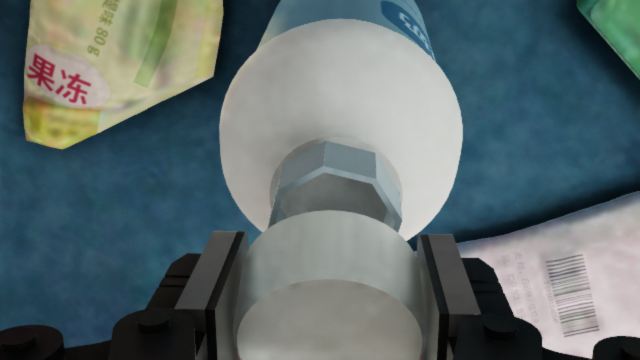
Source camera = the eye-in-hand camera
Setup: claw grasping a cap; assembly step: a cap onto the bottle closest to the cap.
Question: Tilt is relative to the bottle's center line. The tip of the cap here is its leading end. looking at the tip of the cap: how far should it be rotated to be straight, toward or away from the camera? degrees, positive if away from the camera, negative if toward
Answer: +11°
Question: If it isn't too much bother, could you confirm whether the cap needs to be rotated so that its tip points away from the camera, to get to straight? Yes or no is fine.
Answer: Yes
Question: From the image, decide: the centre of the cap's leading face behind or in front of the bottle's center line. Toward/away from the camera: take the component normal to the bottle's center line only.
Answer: Behind
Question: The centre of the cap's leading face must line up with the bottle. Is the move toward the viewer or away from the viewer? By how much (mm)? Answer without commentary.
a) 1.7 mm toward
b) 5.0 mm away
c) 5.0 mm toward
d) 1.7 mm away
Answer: a
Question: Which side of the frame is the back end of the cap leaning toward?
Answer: Right
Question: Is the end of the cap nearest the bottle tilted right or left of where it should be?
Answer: left
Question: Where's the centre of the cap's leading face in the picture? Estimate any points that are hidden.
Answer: [330, 279]
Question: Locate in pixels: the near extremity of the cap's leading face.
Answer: [336, 210]
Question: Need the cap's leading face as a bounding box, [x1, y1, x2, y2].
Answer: [241, 210, 419, 338]
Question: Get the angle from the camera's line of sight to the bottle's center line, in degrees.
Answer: 30°
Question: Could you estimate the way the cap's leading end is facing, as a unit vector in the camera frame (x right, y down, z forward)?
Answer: [0.02, -0.60, 0.80]
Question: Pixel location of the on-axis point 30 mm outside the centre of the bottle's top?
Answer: [328, 308]
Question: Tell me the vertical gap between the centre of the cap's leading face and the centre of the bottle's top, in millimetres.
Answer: 17.7 mm
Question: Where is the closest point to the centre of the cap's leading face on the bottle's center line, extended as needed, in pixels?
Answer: [330, 271]
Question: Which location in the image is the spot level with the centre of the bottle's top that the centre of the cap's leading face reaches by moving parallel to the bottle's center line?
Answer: [333, 234]
